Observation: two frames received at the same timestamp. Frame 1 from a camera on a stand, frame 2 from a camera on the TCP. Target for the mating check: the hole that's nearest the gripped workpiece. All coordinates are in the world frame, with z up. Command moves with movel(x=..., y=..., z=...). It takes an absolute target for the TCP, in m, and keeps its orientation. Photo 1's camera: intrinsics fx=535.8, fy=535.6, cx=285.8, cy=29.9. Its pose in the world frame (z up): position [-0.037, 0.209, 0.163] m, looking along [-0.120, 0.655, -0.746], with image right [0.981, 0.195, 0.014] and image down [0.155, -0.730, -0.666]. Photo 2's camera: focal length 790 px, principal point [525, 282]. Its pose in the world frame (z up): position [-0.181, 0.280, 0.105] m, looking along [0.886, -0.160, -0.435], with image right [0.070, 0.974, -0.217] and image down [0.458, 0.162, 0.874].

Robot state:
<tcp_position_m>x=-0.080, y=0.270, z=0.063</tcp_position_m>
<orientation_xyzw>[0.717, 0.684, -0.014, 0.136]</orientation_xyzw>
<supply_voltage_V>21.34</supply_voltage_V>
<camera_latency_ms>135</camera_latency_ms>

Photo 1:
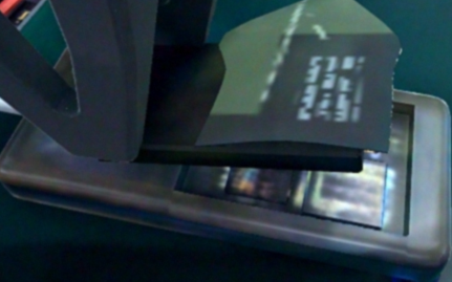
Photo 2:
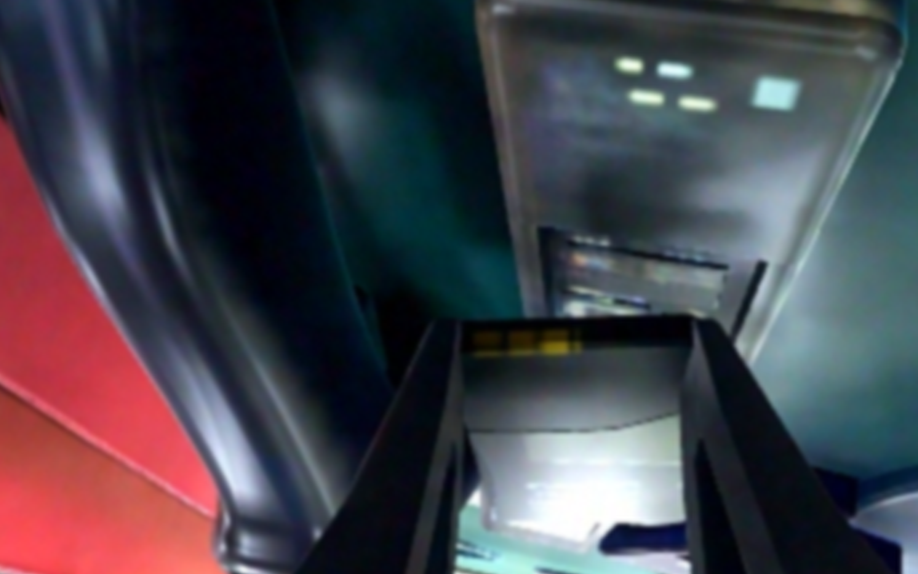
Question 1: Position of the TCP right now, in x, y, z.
x=-0.080, y=0.270, z=0.063
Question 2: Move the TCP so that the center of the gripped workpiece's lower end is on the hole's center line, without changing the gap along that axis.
movel(x=-0.068, y=0.277, z=0.063)
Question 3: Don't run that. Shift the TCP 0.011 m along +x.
movel(x=-0.069, y=0.270, z=0.063)
